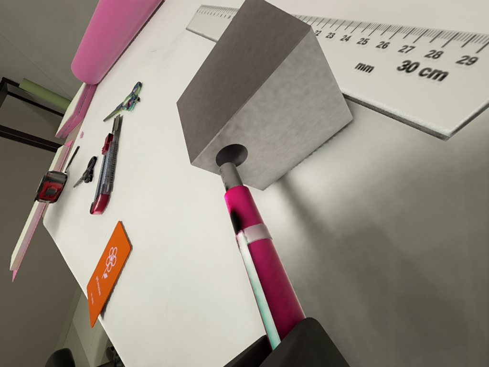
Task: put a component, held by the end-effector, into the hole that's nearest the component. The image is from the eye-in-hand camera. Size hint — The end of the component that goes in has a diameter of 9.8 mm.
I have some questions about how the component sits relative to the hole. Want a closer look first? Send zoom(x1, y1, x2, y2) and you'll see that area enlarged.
zoom(150, 130, 260, 240)
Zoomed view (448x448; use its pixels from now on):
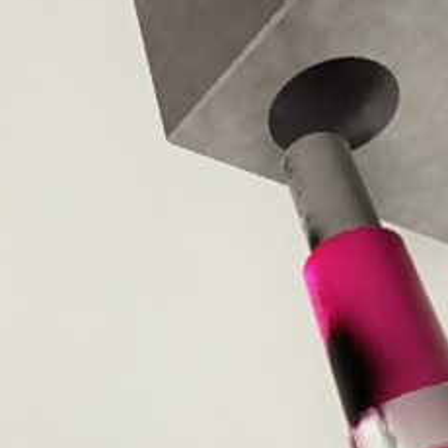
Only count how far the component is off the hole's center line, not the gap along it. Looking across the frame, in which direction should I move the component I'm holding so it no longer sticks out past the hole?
To the right.
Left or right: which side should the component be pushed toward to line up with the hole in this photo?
right
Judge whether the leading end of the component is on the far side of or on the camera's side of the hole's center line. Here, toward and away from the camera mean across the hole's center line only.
Far side
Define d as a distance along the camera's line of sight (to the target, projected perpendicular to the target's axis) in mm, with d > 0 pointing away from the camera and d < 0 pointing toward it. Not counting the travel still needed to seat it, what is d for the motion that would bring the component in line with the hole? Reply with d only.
-4.5
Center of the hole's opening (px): (335, 110)
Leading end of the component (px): (314, 154)
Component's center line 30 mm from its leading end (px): (418, 432)
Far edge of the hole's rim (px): (350, 152)
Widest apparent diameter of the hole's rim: 137 px
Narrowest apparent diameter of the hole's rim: 94 px
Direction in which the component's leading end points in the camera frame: [-0.32, -0.75, 0.58]
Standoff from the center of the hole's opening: 0.02 cm
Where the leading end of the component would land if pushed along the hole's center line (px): (313, 153)
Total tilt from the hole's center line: 2°
